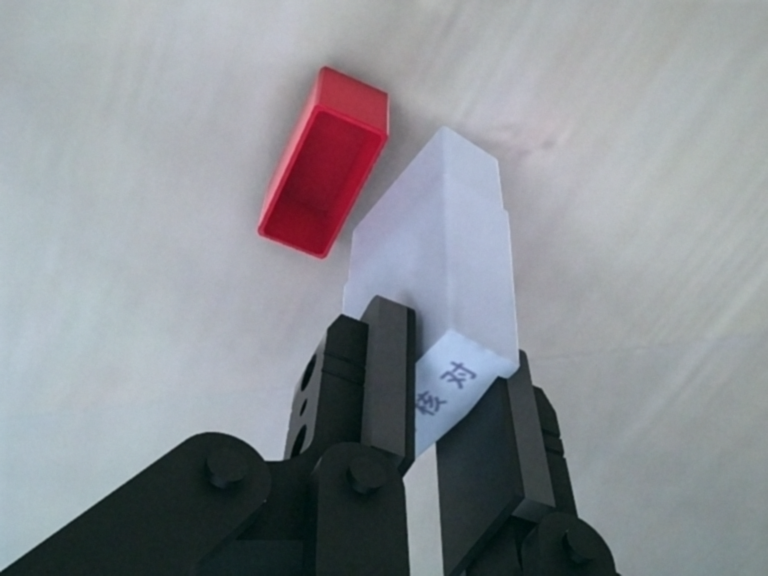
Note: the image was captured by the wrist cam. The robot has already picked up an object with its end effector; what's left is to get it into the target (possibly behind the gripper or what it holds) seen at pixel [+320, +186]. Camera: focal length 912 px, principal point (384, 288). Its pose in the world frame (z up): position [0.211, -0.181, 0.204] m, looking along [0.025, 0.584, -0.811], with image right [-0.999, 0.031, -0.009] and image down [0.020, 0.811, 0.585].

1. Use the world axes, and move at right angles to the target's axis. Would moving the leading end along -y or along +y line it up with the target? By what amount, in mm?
+y, 0.3 mm

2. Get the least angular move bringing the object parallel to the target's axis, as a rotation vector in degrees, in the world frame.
[4, -1, 0]

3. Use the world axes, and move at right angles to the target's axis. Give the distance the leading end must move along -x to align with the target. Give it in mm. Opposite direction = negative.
-23.1

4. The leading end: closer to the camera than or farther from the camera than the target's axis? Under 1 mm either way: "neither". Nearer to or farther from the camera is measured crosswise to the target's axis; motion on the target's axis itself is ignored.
closer

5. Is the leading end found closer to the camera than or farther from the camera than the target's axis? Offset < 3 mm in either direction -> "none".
none

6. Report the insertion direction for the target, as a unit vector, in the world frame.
[0.00, 0.00, -1.00]

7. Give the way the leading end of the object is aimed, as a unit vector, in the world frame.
[-0.03, -0.07, -1.00]

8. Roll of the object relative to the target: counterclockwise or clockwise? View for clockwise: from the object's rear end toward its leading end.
clockwise

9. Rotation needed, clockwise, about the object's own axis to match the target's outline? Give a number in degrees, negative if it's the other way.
-10

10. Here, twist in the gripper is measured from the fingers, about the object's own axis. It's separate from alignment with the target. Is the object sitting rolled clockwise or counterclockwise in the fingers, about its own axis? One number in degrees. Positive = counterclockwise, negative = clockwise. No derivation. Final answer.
-10

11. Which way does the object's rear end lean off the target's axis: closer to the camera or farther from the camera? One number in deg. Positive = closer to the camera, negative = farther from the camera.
-4

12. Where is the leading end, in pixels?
(422, 197)

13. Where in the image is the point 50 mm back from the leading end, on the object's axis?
(423, 356)

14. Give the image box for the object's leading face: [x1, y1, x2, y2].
[351, 124, 499, 262]

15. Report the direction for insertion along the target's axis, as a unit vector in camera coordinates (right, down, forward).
[0.01, -0.58, 0.81]

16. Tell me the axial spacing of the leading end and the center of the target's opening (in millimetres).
6.7 mm

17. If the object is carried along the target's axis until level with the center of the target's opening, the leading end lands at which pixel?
(422, 182)

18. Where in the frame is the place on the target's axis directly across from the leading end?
(318, 201)

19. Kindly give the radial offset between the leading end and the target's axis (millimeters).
23.1 mm
